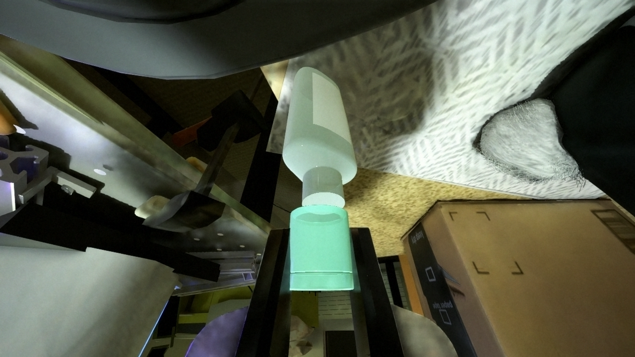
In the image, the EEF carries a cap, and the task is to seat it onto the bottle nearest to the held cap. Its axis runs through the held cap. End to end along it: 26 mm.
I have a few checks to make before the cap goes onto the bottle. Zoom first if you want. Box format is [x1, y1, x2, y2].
[270, 150, 440, 320]
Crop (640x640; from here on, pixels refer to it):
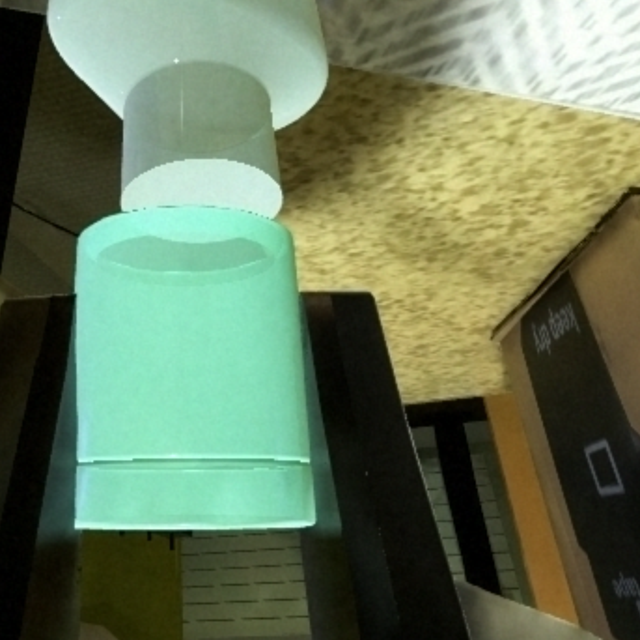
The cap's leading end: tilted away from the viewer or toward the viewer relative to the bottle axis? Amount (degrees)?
toward, 10°
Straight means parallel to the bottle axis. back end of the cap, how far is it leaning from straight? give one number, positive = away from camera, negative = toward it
+10°
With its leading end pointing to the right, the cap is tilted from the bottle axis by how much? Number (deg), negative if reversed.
1
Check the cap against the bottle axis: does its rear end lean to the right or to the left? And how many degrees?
left, 1°
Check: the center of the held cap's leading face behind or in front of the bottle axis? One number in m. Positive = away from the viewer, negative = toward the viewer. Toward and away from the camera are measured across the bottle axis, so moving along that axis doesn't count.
0.000
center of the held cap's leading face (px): [185, 242]
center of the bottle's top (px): [201, 204]
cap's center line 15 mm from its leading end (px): [187, 396]
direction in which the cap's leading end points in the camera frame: [-0.01, -0.87, 0.49]
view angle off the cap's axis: 72°
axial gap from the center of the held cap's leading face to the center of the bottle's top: 0.004 m
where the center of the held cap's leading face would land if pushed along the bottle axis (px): [184, 206]
